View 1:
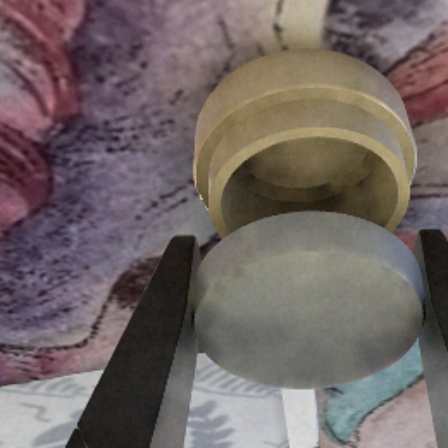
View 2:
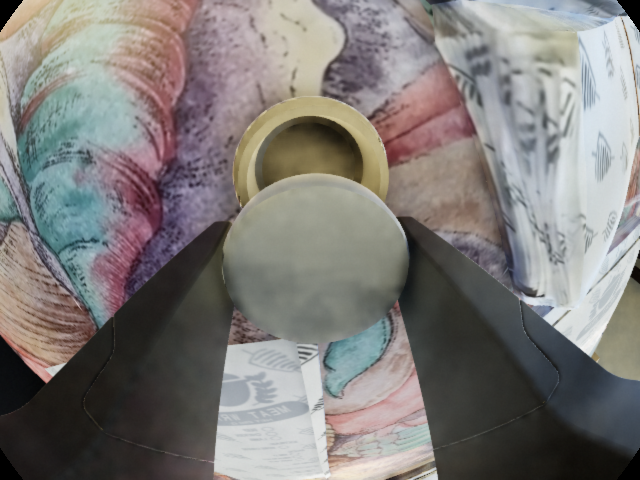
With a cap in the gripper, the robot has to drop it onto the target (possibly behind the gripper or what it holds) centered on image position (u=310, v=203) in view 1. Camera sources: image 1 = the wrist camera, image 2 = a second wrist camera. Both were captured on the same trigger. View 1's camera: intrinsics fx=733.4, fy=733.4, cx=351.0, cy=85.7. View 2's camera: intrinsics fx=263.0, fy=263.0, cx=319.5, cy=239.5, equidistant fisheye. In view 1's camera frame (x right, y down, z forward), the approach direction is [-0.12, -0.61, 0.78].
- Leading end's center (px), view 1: [309, 287]
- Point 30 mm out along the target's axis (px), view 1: [328, 366]
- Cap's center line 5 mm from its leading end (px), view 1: [309, 311]
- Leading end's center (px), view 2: [315, 259]
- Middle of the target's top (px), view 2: [315, 183]
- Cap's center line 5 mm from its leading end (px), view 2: [316, 271]
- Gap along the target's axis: 4.4 mm
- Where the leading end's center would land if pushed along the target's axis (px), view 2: [313, 250]
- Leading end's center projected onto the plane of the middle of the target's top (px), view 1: [307, 266]
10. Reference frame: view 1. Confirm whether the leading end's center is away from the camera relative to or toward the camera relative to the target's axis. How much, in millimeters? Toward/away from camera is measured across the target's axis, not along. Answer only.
Away, 16.3 mm
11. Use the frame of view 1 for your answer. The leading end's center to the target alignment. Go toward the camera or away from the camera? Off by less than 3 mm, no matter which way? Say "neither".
Toward
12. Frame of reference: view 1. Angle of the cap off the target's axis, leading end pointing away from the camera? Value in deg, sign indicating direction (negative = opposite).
1
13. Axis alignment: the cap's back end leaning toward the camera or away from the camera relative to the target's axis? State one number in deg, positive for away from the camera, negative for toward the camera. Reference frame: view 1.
-1
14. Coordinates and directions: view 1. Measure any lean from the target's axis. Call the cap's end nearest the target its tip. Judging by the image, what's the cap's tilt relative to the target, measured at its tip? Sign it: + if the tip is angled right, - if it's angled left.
3°
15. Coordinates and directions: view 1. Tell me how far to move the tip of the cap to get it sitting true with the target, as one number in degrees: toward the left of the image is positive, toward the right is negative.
3°
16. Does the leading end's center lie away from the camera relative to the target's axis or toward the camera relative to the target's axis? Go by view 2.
Away
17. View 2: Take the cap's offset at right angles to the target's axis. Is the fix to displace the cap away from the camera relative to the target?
No
